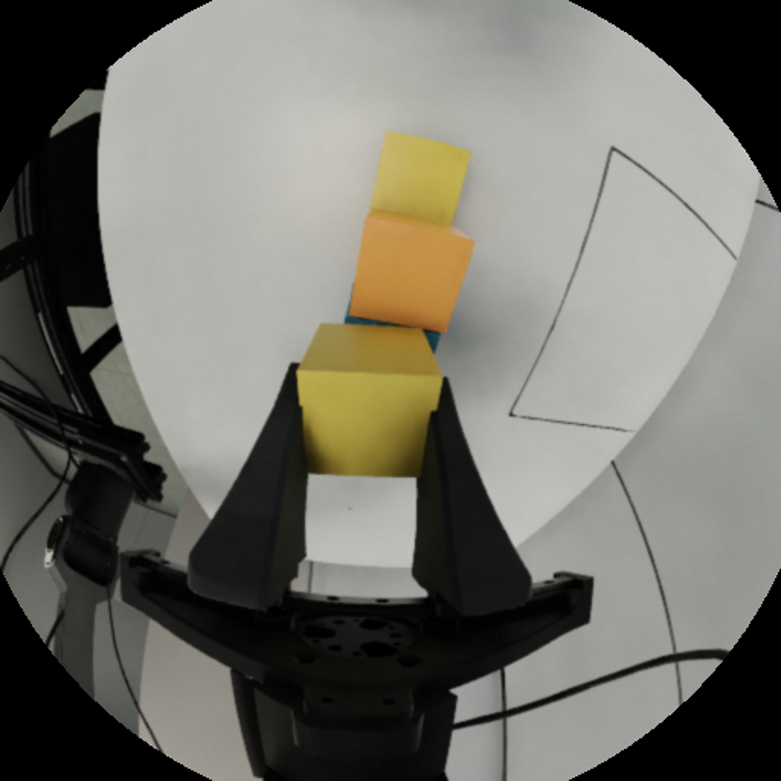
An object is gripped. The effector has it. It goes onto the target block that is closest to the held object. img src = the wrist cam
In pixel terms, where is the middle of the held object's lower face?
[368, 370]

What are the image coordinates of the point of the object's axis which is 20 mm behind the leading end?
[368, 396]

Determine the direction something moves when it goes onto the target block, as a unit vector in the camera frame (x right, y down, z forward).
[-0.01, -0.64, 0.77]

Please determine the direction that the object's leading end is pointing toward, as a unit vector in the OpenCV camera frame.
[-0.05, -0.52, 0.85]

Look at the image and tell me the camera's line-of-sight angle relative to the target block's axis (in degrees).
35

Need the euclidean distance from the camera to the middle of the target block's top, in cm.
13.0 cm

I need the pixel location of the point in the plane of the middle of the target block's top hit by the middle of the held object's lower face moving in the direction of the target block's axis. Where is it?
[369, 360]

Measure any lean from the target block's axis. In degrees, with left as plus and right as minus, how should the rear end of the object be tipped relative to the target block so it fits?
+2°

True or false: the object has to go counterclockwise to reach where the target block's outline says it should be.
False.

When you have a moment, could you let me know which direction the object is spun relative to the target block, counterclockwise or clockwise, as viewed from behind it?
Counterclockwise

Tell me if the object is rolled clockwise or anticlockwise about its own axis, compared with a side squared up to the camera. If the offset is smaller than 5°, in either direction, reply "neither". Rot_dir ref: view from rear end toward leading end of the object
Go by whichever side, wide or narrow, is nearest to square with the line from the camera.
neither

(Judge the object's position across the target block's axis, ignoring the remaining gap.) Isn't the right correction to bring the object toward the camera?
No

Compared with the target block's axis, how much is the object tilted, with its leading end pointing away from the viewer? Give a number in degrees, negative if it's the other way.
9

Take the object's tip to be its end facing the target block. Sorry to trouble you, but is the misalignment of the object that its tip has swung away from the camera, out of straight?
Yes
